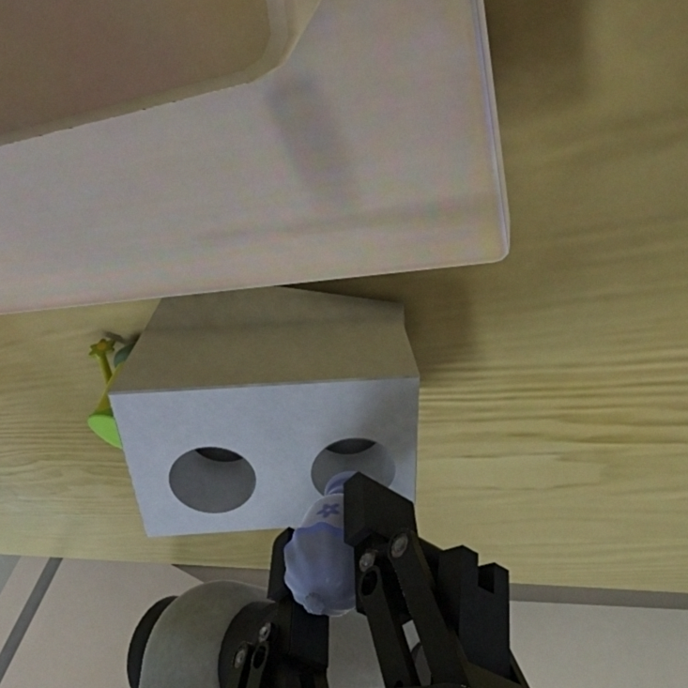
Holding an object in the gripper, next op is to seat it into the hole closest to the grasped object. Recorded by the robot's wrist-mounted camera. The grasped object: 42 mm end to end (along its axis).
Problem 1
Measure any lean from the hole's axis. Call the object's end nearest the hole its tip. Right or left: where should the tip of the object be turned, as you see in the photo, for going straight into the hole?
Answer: left

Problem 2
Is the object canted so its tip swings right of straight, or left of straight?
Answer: Right

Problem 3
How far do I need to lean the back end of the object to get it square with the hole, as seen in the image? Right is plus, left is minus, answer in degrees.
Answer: 18°

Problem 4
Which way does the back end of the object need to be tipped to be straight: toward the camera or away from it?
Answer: The back end needs to be tipped away from the camera.

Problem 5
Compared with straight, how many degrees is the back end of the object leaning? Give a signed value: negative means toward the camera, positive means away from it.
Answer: -8°

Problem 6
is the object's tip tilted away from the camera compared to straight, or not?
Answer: yes
